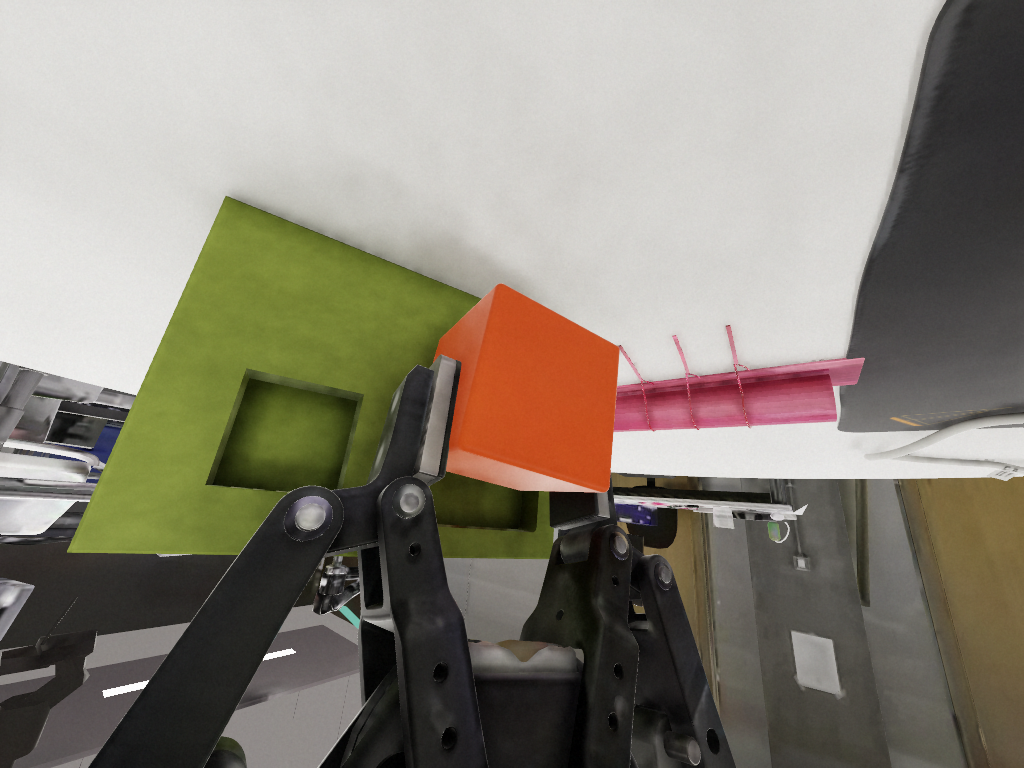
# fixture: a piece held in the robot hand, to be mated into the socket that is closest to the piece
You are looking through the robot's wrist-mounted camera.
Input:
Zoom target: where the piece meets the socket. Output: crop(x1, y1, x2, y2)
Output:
crop(240, 240, 620, 620)
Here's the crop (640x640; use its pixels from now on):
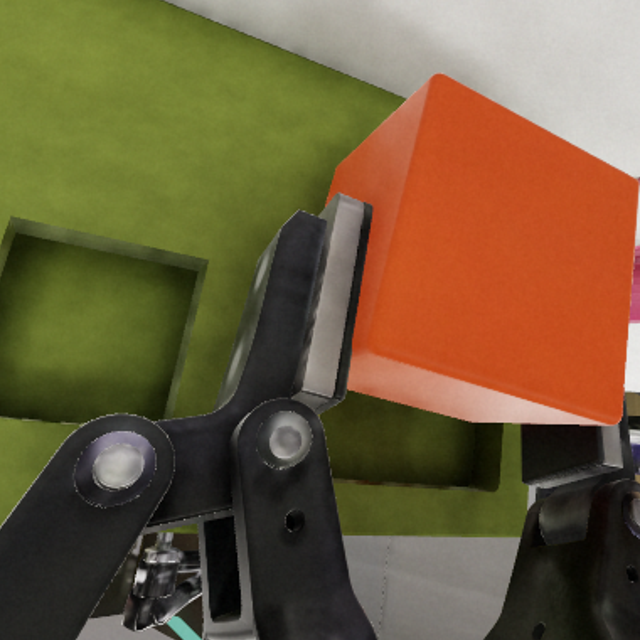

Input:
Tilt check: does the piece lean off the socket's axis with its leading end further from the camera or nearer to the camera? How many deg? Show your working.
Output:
Leading end at (404, 294)
30 mm back along its center line: (472, 270)
If it were straight, that would be at (473, 271)
The difference has a component of 1.1 px nearer to the camera
At about 4.13 px/mm, that's 1.1 / 4.13 = 0.3 mm
Its back end leans asin(0.3 / 30) = 1° that way, so its leading end points further from the camera
Answer: Further, 1°

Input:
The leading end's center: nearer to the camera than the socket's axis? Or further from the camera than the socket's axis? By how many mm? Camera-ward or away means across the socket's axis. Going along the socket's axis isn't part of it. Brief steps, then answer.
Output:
Leading end at (404, 294), socket at (423, 379)
Gap along the axis ≈ 8.9 mm
Pushed straight in, it lands at (388, 300)
Its miss has a component of 20.1 px nearer to the camera
Scale that way ≈ 3.54 px/mm
Offset = 20.1 / 3.54 = 5.7 mm
Answer: Nearer, 5.7 mm

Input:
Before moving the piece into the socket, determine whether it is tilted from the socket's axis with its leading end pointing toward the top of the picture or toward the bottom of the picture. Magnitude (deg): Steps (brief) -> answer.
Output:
Leading end at (404, 294)
30 mm back along its center line: (472, 270)
If it were straight, that would be at (473, 271)
The difference has a component of 1.8 px toward the top of the picture
At about 5.02 px/mm, that's 1.8 / 5.02 = 0.4 mm
Its back end leans asin(0.4 / 30) = 1° that way, so its leading end points toward the bottom of the picture
Answer: Down, 1°

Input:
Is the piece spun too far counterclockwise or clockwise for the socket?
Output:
Clockwise

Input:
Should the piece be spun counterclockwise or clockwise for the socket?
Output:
Counterclockwise

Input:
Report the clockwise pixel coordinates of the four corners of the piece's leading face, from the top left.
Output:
(335, 164), (503, 236), (472, 423), (274, 371)

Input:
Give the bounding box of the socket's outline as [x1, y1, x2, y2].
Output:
[309, 259, 511, 492]

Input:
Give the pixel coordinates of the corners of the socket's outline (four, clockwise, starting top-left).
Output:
(344, 259), (511, 300), (498, 492), (309, 481)

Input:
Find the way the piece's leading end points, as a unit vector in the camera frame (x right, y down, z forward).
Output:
[-0.52, 0.24, 0.82]

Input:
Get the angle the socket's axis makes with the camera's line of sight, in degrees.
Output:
29°

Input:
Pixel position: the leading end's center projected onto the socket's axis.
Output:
(441, 377)
